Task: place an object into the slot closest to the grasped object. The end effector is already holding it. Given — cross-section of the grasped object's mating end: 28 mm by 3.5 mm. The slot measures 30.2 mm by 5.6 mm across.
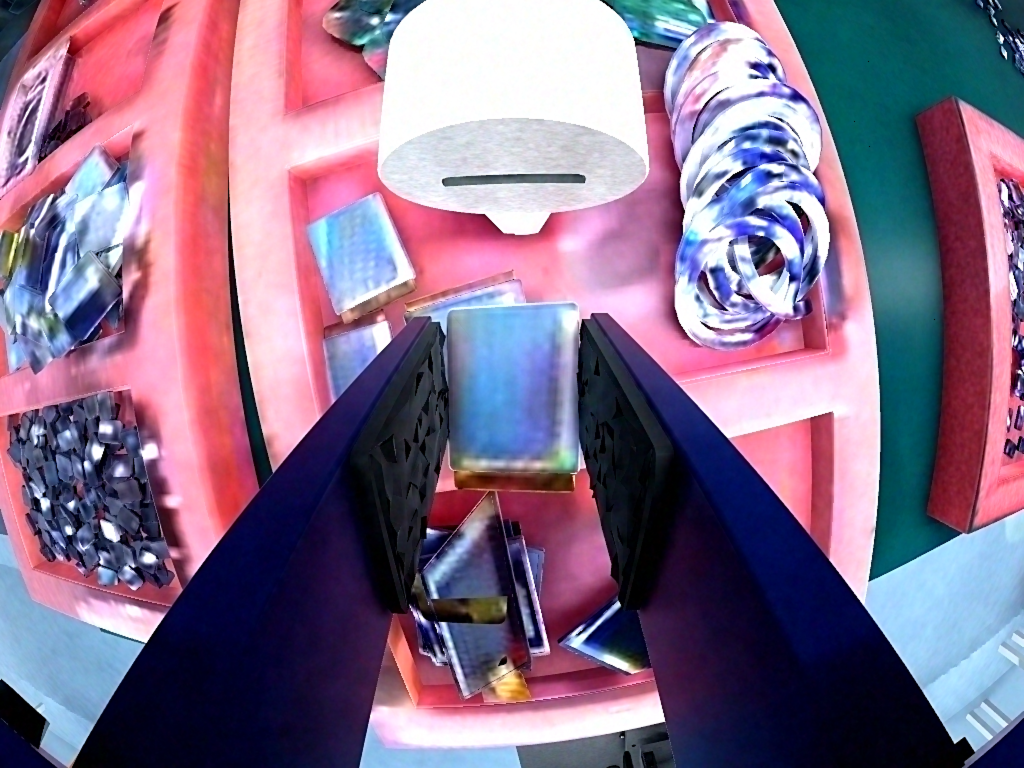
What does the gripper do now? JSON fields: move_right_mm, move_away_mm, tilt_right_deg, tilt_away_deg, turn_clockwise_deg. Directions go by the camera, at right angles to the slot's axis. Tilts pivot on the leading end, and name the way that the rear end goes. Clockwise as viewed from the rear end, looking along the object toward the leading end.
{"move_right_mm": 0.3, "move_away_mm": -2.9, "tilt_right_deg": 0, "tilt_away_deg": 0, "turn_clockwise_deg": -1}
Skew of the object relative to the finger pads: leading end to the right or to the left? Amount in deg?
0 degrees
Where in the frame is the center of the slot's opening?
[513, 179]
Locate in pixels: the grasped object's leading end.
[513, 301]
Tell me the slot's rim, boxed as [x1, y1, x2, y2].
[442, 173, 586, 186]
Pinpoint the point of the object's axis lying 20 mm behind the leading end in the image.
[514, 398]
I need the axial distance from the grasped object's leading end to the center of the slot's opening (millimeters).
25.8
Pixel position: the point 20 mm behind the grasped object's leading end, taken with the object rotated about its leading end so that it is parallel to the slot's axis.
[514, 398]
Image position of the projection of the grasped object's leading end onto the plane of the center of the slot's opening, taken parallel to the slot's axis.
[512, 183]
